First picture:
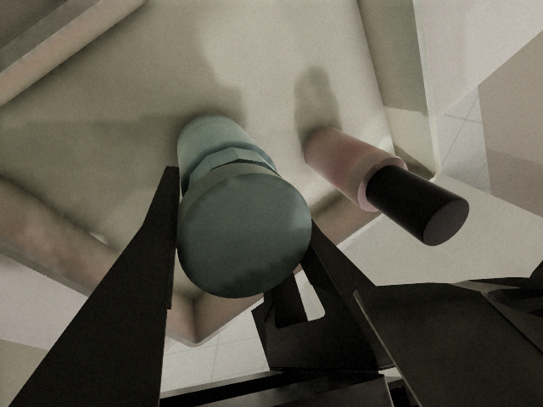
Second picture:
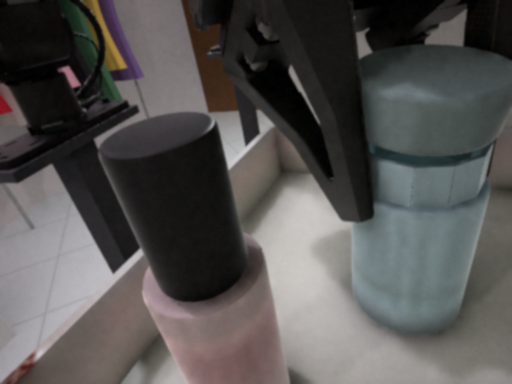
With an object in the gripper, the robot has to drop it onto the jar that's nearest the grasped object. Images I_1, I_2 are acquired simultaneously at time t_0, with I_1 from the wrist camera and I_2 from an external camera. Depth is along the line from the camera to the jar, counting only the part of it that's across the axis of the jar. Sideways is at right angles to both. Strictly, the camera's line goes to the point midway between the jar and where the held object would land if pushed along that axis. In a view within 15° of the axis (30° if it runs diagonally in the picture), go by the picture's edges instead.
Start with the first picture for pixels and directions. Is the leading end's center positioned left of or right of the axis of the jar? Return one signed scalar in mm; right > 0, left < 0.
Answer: -3.0
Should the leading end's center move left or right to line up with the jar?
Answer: Right
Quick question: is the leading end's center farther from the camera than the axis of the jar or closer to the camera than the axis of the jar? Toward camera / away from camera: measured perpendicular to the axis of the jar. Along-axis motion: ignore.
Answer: Farther
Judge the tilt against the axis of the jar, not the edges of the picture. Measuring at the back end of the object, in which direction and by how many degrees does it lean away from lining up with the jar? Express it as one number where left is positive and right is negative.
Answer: -4°
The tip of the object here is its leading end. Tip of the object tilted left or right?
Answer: Left
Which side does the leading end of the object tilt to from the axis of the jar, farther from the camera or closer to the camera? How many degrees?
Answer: Farther, 7 degrees
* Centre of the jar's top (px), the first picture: [241, 206]
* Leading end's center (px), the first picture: [238, 220]
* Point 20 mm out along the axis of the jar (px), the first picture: [256, 238]
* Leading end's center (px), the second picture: [417, 119]
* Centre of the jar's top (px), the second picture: [420, 139]
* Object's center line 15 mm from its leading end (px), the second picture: [428, 69]
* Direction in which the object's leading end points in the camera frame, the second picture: [0.11, 0.77, 0.63]
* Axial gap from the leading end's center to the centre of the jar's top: 4.8 mm
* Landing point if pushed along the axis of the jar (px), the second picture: [415, 134]
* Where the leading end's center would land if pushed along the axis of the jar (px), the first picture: [235, 213]
